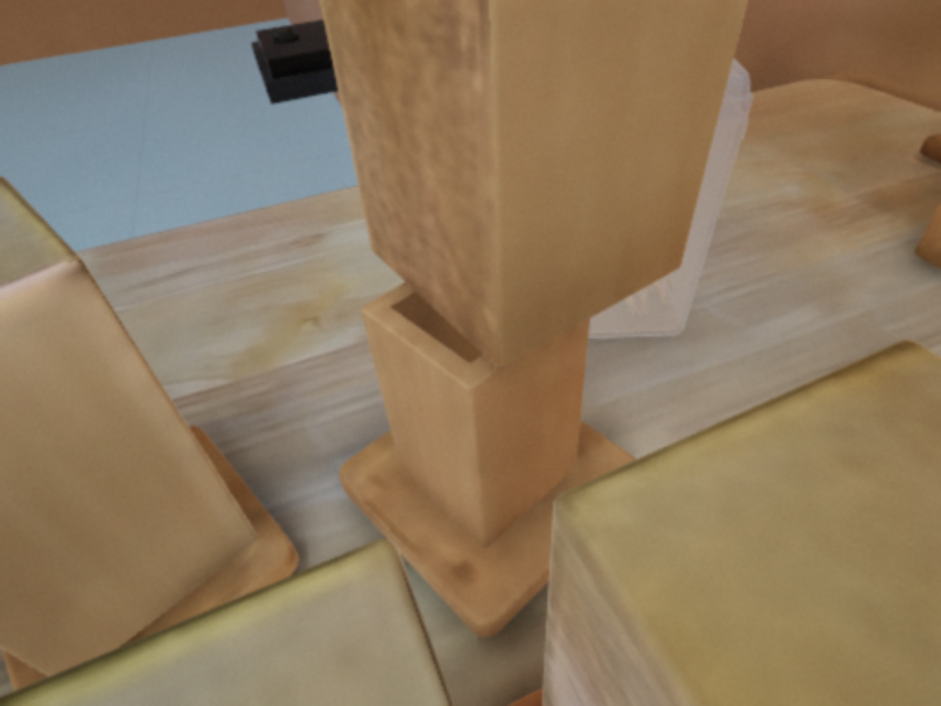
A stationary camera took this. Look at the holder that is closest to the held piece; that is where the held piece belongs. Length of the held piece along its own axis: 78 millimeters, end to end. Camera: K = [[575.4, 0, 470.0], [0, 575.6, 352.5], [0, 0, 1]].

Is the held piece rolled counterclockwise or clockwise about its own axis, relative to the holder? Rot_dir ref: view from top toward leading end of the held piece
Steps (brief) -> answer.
Across its leading end, its midline runs from (426, 303) to (600, 219)
Matched to the holder, that would run from (435, 310) to (590, 214)
So it's rolled about 8° clockwise
Answer: clockwise
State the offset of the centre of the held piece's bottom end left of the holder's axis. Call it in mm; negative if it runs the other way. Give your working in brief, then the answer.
Leading end at (519, 258), holder at (474, 302)
Gap along the axis ≈ 3.2 mm
Pushed straight on, it lands at (519, 272)
Its miss has a component of 46.8 px right
Scale that way ≈ 5.28 px/mm
Offset = 46.8 / 5.28 = 8.9 mm
Answer: -8.9
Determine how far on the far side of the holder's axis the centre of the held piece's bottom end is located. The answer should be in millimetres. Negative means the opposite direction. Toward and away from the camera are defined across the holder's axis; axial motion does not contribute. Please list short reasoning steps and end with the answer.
Leading end at (519, 258), holder at (474, 302)
Gap along the axis ≈ 3.2 mm
Pushed straight on, it lands at (519, 272)
Its miss has a component of 28.3 px away from the camera
Scale that way ≈ 3.18 px/mm
Offset = 28.3 / 3.18 = 8.9 mm
Answer: 8.9
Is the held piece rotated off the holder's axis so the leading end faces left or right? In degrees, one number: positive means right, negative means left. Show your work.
Leading end at (519, 258)
30 mm back along its center line: (520, 97)
If it were straight, that would be at (517, 96)
The difference has a component of 2.5 px right
At about 6.48 px/mm, that's 2.5 / 6.48 = 0.4 mm
Its top leans asin(0.4 / 30) = 1° that way, so its leading end points left
Answer: -1
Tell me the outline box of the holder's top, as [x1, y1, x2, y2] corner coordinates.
[355, 237, 596, 391]
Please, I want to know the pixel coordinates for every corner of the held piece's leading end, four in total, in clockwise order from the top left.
(369, 250), (533, 181), (683, 267), (499, 371)
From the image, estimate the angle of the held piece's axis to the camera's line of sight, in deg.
55
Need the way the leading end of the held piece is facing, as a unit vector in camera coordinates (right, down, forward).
[0.06, 0.71, 0.70]
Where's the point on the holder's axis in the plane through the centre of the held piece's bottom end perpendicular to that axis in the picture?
(473, 288)
